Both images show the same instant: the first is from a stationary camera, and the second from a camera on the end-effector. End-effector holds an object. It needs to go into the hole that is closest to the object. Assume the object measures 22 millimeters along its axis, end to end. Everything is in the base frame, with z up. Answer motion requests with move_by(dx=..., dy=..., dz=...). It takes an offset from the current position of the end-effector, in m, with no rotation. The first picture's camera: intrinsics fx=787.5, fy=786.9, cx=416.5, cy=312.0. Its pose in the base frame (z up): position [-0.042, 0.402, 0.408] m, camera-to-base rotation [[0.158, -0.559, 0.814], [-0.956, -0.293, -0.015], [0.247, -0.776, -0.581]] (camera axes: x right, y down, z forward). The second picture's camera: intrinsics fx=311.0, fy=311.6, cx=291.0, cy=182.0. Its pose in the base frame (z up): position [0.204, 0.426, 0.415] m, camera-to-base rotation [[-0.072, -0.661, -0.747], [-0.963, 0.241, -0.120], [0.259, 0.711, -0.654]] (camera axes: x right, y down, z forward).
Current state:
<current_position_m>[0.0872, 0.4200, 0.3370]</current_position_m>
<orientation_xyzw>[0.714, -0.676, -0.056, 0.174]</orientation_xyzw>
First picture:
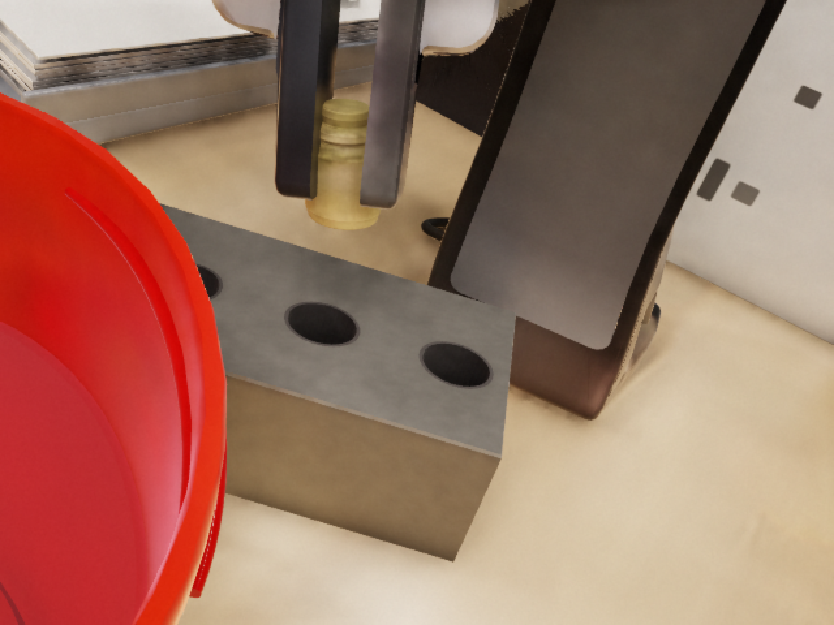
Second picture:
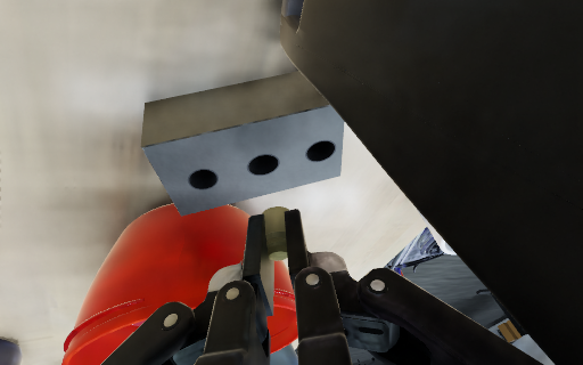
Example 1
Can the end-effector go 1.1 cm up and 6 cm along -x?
move_by(dx=-0.0600, dy=0.0000, dz=0.0110)
